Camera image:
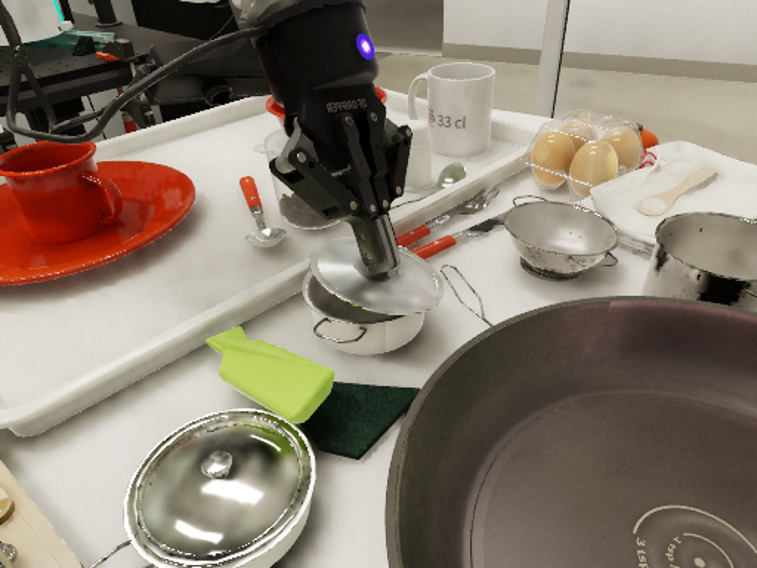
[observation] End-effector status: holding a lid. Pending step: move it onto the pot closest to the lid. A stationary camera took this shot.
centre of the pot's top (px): (367, 282)
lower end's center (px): (377, 273)
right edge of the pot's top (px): (432, 278)
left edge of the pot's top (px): (301, 286)
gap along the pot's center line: 17.9 mm
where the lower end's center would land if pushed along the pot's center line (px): (378, 293)
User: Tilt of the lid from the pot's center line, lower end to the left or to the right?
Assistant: left
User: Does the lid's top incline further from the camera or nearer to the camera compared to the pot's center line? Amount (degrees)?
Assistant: 3° further
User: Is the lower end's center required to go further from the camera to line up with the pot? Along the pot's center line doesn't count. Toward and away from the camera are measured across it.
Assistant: yes
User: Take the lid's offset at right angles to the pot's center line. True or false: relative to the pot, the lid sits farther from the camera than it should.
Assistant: False
